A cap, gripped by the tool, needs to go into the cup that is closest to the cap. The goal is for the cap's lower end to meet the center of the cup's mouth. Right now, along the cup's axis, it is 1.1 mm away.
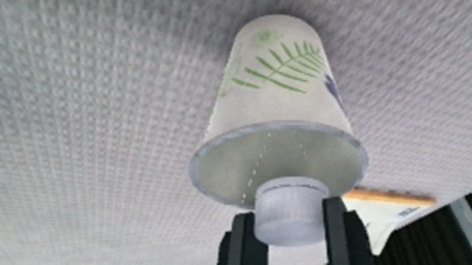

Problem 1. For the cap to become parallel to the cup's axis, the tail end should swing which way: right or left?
right
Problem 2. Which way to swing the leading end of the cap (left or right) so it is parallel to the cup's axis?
left
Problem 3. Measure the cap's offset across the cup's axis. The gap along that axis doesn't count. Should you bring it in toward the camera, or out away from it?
In toward the camera
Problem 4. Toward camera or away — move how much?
13.0 mm toward the camera.
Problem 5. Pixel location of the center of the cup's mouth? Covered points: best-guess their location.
(283,178)
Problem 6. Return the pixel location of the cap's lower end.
(292,193)
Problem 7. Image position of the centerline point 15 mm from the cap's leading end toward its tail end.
(293,228)
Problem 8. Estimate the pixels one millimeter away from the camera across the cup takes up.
1.1
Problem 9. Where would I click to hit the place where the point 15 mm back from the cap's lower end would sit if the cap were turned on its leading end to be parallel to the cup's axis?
(294,228)
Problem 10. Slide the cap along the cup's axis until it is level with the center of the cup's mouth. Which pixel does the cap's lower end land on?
(292,191)
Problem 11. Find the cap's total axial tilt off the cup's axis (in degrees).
3°
